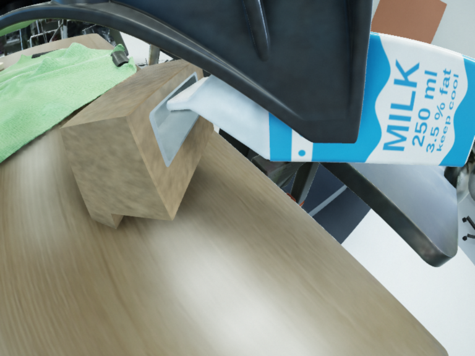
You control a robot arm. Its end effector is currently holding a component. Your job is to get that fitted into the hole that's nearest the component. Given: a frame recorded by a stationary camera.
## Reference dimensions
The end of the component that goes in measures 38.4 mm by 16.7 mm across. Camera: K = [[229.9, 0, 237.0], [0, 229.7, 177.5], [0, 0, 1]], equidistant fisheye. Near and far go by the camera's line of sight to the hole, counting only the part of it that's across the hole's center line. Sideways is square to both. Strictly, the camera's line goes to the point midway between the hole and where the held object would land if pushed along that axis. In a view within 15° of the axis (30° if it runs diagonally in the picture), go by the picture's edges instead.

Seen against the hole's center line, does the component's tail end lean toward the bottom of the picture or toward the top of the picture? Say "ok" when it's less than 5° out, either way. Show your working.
Leading end at (187, 90)
50 mm back along its center line: (327, 86)
If it were straight, that would be at (327, 85)
The difference has a component of 0.8 px toward the bottom of the picture
At about 2.86 px/mm, that's 0.8 / 2.86 = 0.3 mm
Its tail end leans asin(0.3 / 50) = 0° that way
=> ok
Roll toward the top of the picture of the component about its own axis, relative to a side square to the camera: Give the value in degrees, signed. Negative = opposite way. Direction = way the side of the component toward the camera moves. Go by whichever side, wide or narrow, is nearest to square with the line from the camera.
-12
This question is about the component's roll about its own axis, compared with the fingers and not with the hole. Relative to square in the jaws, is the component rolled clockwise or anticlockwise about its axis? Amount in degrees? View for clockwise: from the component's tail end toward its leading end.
6° clockwise
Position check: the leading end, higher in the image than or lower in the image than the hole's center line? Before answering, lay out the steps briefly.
Leading end at (187, 90), hole at (182, 111)
Gap along the axis ≈ 1.6 mm
Pushed straight in, it lands at (183, 91)
Its miss has a component of 20.1 px toward the top of the picture
Scale that way ≈ 2.65 px/mm
Offset = 20.1 / 2.65 = 7.6 mm
=> Higher
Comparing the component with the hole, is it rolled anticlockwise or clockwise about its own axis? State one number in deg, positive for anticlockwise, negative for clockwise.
-7
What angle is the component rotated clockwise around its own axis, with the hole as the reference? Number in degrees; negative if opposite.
7
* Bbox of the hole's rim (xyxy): [151, 73, 202, 162]
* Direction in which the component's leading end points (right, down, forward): [-0.98, -0.01, 0.18]
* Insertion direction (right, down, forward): [-0.98, -0.02, 0.20]
